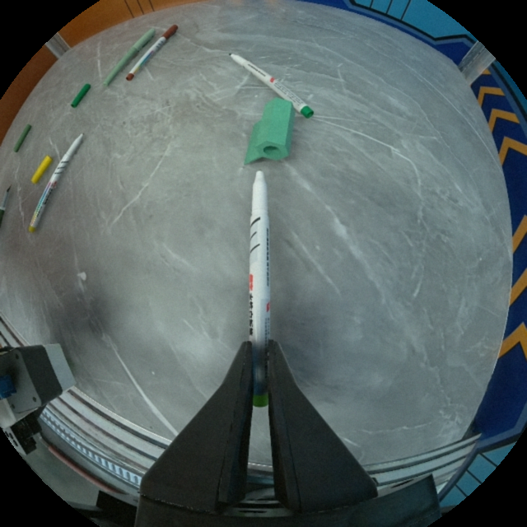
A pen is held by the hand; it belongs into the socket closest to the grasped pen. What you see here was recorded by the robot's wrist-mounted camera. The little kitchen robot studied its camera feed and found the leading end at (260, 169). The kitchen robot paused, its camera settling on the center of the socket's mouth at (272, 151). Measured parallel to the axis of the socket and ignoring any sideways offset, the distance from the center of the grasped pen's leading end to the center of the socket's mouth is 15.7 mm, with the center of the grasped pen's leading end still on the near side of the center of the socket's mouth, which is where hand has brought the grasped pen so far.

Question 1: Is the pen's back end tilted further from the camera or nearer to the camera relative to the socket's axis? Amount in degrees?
nearer, 8 degrees
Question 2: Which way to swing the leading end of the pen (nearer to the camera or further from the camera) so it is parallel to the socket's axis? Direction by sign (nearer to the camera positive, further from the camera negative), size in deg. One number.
8
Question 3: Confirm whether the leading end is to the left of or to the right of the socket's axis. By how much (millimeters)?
left, 5 mm
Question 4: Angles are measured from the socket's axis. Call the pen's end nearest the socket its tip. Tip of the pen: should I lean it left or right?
Right.
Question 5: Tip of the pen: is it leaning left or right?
Left.
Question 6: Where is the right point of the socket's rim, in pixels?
(280, 152)
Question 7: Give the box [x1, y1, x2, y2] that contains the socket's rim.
[263, 146, 280, 155]
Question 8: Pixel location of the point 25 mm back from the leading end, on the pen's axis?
(259, 205)
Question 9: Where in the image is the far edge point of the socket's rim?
(271, 155)
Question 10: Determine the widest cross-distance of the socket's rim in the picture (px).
18 px
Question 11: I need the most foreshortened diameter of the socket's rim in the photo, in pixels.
10 px
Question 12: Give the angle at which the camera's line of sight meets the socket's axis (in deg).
55 degrees
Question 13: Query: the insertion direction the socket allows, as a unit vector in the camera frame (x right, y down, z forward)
[0.16, -0.98, 0.08]
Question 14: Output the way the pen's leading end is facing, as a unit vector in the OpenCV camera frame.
[0.00, -0.98, 0.20]
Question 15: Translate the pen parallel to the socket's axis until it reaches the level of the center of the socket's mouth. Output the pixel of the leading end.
(264, 149)
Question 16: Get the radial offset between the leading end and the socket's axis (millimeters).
5 mm
